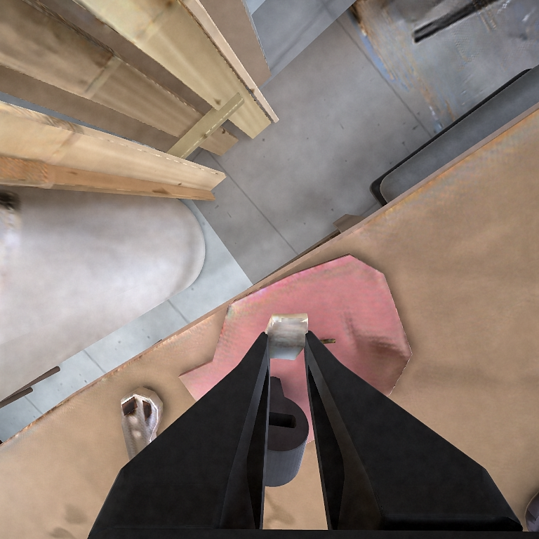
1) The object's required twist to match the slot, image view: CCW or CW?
CW
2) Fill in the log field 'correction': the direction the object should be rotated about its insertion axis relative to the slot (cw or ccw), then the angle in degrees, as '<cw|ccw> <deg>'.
cw 4
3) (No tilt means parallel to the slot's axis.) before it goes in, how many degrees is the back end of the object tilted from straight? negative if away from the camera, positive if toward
+18°
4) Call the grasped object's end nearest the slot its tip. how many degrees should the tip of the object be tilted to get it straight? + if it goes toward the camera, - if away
+18°
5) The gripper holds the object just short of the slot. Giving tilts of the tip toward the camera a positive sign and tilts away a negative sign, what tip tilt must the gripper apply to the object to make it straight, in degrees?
+18°
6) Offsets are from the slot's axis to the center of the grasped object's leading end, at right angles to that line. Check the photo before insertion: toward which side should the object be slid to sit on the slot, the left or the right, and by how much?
The right, 3 mm
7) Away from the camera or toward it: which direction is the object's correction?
Away from the camera.
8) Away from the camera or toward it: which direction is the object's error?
Toward the camera.
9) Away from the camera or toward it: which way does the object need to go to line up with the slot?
away
